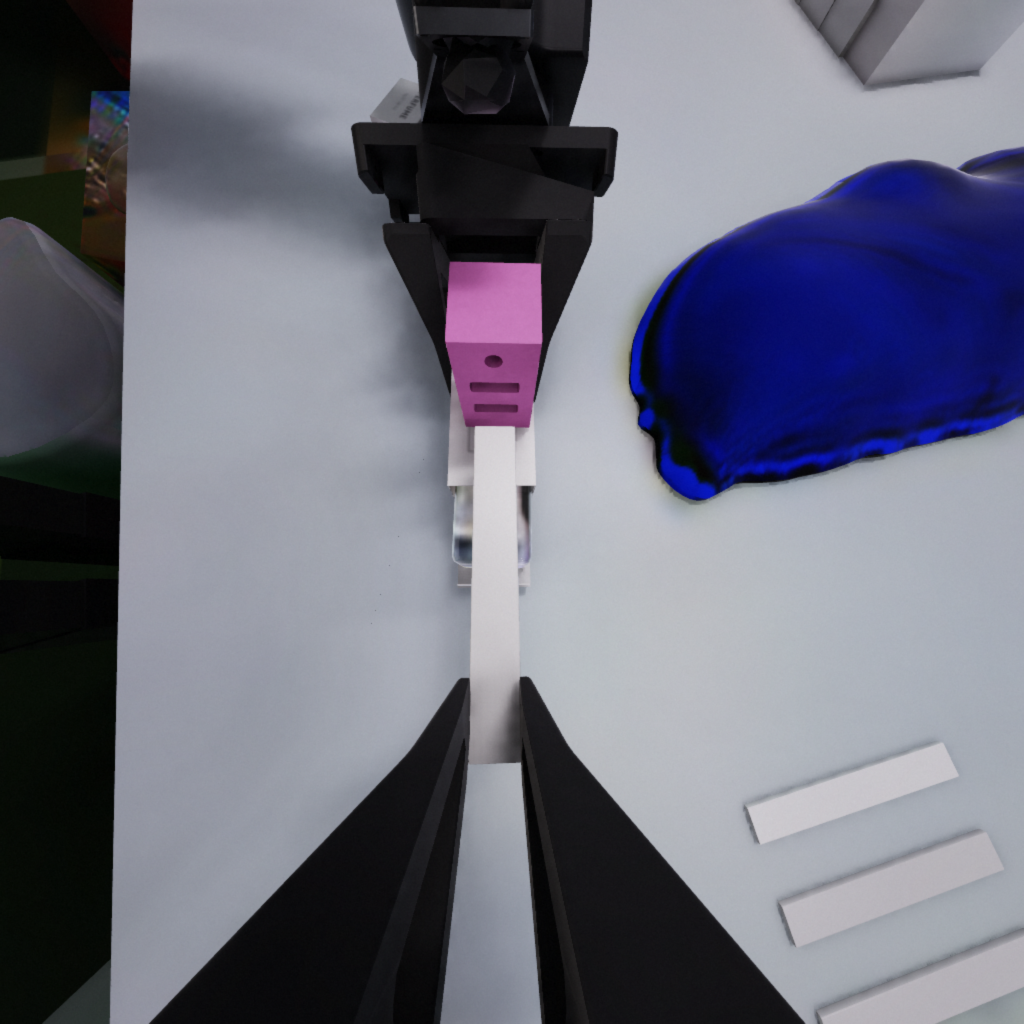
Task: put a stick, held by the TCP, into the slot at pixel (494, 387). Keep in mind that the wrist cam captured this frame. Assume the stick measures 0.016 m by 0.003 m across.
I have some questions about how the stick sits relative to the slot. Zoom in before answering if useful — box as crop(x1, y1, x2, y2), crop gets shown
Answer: crop(360, 340, 600, 580)
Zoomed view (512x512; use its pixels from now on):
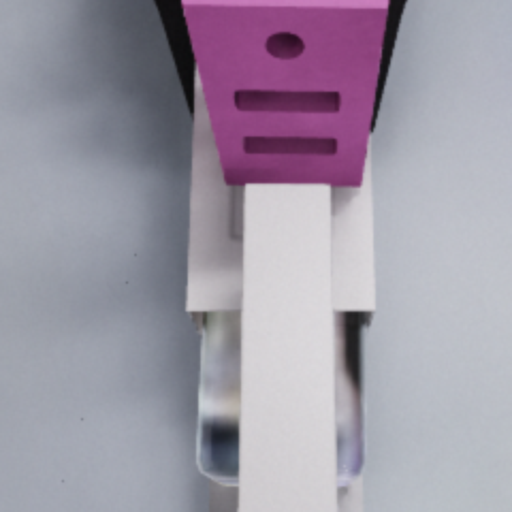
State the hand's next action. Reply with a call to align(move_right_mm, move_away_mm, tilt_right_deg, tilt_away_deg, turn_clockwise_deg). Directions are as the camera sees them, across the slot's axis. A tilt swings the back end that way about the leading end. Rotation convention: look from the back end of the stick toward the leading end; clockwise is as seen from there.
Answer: align(-0.3, -5.6, -1, 4, -1)
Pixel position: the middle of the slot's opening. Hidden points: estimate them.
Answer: [287, 101]
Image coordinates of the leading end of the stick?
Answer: [287, 187]
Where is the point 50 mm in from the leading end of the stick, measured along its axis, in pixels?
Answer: [288, 454]
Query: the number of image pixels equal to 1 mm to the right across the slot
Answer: 5.5
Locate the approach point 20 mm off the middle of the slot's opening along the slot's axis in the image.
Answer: [285, 201]
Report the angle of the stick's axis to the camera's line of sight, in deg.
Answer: 58.3°
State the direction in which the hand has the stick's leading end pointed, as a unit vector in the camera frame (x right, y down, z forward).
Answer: [-0.02, -0.96, 0.30]
